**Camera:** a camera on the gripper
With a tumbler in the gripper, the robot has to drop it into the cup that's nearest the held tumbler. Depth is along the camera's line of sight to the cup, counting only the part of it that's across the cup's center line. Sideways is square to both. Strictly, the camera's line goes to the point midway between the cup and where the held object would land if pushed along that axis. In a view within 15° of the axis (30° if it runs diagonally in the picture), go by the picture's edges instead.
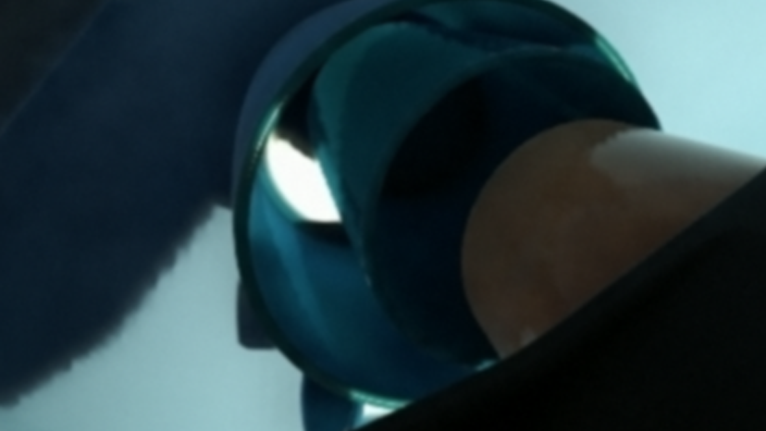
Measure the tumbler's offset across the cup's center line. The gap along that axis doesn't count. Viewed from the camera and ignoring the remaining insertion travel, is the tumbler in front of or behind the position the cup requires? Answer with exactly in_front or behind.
behind

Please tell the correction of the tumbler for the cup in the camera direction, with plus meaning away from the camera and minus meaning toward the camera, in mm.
-4.6 mm

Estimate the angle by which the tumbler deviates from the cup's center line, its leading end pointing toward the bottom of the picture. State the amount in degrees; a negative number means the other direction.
1

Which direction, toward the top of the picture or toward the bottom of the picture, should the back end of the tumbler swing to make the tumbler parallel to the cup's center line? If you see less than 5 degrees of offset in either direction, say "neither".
neither
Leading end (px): [575, 239]
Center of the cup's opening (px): [531, 216]
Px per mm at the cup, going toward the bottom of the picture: 8.3

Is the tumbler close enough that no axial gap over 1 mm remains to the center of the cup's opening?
No
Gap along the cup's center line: 3.9 mm
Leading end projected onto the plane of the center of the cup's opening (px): [561, 228]
